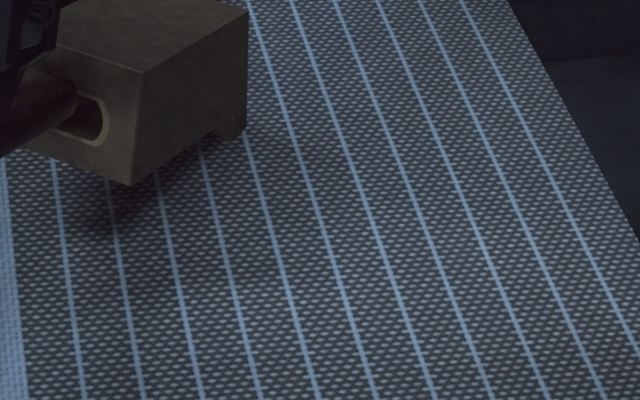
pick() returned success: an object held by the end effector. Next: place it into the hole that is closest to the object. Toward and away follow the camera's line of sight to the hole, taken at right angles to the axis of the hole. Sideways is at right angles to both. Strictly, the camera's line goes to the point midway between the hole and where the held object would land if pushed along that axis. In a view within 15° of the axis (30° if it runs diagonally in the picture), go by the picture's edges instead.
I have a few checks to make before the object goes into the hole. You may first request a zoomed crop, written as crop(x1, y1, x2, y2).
crop(0, 10, 160, 170)
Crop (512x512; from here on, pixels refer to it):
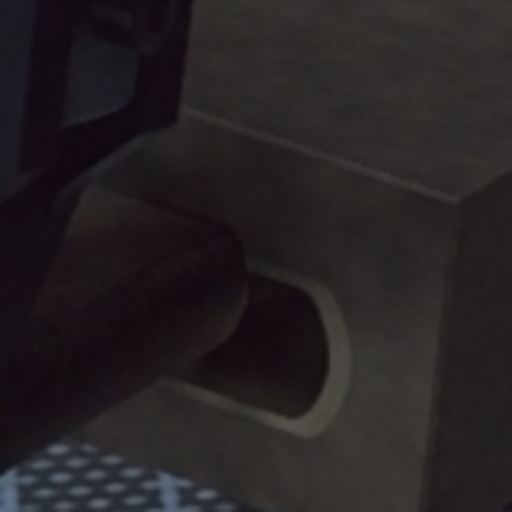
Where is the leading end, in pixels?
[151, 251]
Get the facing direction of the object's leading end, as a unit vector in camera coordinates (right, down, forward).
[0.33, -0.34, 0.88]
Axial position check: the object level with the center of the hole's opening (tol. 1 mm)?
yes
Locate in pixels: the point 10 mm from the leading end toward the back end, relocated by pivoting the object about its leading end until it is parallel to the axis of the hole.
[74, 293]
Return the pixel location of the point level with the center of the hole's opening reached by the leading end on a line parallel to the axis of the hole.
[157, 248]
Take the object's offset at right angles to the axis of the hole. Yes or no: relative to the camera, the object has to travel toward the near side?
Yes
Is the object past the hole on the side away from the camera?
Yes
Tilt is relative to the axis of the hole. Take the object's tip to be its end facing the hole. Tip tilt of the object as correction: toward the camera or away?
As correction, the tip should be tilted 6° toward the camera.
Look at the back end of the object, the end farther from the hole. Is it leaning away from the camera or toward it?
Toward it
